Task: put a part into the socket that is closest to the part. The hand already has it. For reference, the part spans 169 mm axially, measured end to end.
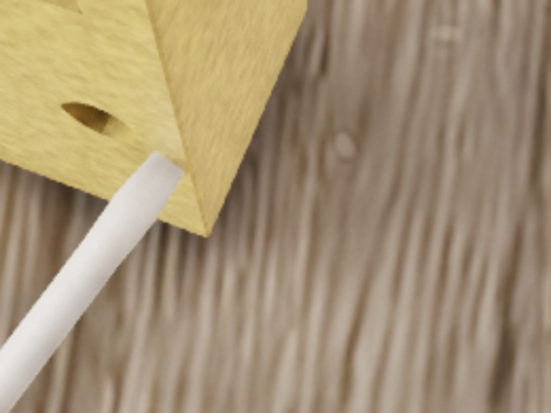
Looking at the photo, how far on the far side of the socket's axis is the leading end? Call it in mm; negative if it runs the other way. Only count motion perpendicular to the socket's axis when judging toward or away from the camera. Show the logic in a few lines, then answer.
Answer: Leading end at (169, 162), socket at (99, 121)
Gap along the axis ≈ 0.5 mm
Pushed straight in, it lands at (171, 158)
Its miss has a component of 4.2 px further from the camera
Scale that way ≈ 2.34 px/mm
Offset = 4.2 / 2.34 = 1.8 mm
Final answer: 1.8
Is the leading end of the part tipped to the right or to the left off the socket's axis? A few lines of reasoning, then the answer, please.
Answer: Leading end at (169, 162)
20 mm back along its center line: (70, 292)
If it were straight, that would be at (102, 311)
The difference has a component of 36.6 px to the left
At about 8.46 px/mm, that's 36.6 / 8.46 = 4.3 mm
Its rear end leans asin(4.3 / 20) = 12° that way, so its leading end points to the right
Final answer: Right
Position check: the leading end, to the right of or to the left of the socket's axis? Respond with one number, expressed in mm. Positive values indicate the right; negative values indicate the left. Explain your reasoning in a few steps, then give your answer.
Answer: Leading end at (169, 162), socket at (99, 121)
Gap along the axis ≈ 0.5 mm
Pushed straight in, it lands at (171, 158)
Its miss has a component of 79.9 px to the right
Scale that way ≈ 8.27 px/mm
Offset = 79.9 / 8.27 = 9.7 mm
Final answer: 9.7
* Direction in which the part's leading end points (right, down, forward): [0.60, -0.78, 0.17]
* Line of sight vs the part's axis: 75 deg
